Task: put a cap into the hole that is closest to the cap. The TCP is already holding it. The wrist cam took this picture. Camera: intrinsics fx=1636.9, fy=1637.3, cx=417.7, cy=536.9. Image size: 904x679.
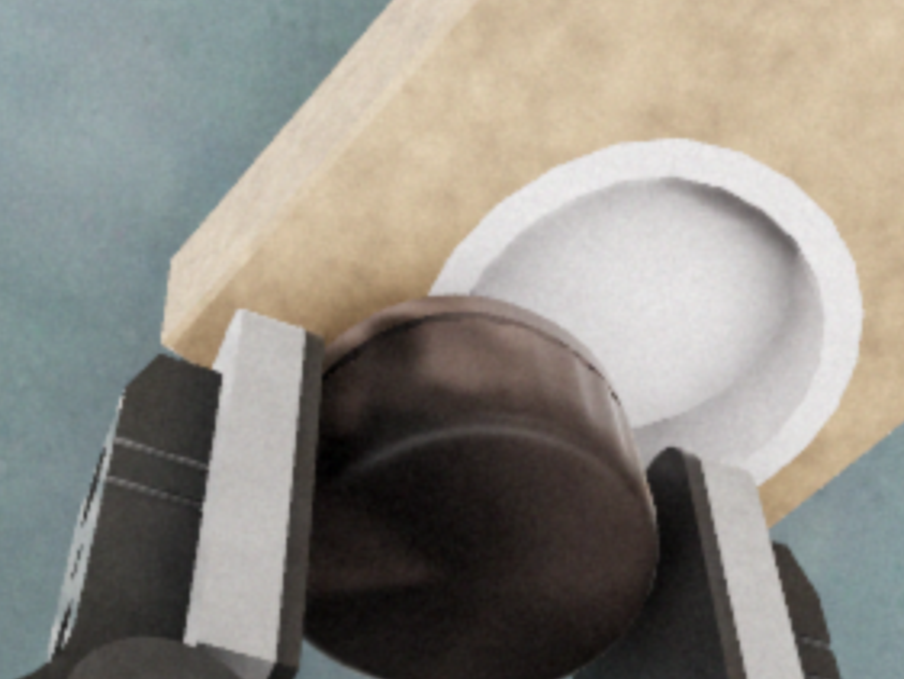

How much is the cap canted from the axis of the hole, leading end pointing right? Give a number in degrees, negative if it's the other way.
-1

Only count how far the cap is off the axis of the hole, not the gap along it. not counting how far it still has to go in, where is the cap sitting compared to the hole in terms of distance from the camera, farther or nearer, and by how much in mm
farther, 2.9 mm

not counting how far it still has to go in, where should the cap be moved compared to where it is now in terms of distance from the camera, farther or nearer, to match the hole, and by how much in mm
nearer, 2.9 mm

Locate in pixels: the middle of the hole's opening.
[635, 352]

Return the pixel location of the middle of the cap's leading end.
[447, 449]

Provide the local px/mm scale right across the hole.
11.7

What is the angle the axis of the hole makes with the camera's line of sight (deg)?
36°

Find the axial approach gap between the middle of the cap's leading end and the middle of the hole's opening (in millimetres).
5.0 mm

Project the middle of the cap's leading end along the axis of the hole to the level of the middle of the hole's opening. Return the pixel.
[444, 414]

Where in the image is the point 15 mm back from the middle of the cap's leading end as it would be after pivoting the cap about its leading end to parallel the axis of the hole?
[459, 566]
